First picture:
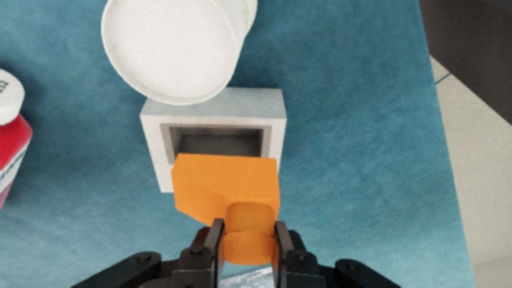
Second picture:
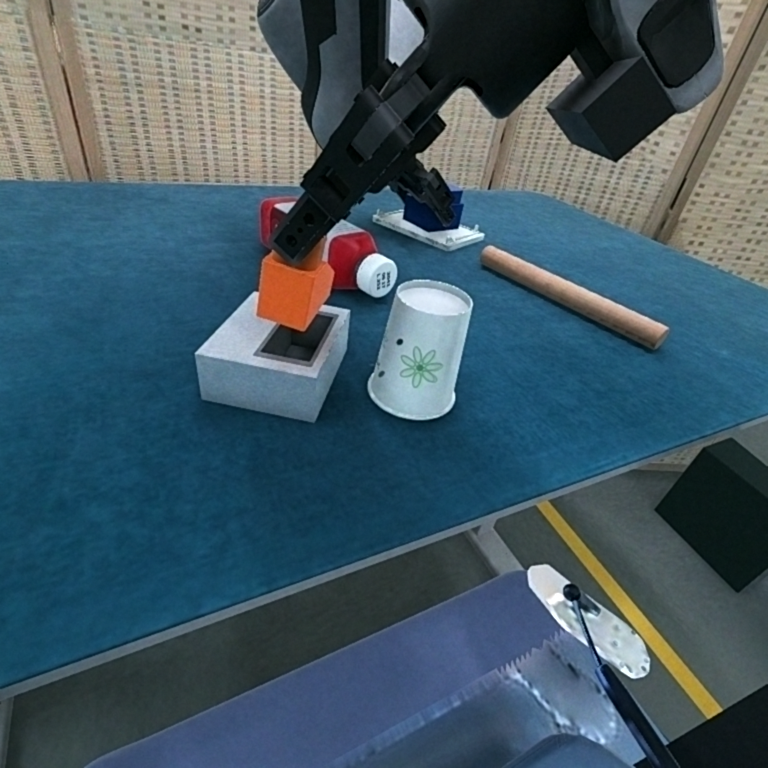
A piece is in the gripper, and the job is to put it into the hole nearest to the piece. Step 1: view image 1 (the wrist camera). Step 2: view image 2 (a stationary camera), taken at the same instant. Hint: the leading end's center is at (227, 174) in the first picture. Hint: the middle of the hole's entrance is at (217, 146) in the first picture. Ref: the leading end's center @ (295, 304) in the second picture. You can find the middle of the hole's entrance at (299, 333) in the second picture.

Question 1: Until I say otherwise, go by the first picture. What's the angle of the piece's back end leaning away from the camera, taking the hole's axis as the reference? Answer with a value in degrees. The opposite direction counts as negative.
-7.6
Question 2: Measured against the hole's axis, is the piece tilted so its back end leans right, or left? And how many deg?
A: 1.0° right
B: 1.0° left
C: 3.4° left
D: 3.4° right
C
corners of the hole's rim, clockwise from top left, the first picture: (168, 126), (263, 128), (260, 163), (175, 162)
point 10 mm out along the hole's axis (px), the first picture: (216, 155)
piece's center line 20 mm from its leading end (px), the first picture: (224, 195)
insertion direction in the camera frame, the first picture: [-0.03, -0.67, 0.74]
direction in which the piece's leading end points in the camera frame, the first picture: [0.01, -0.56, 0.83]
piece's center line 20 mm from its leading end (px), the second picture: (300, 277)
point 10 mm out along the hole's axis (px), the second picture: (300, 321)
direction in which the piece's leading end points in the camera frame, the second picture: [-0.27, 0.78, 0.56]
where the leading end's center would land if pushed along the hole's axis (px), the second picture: (295, 338)
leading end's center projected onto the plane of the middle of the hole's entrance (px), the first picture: (229, 146)
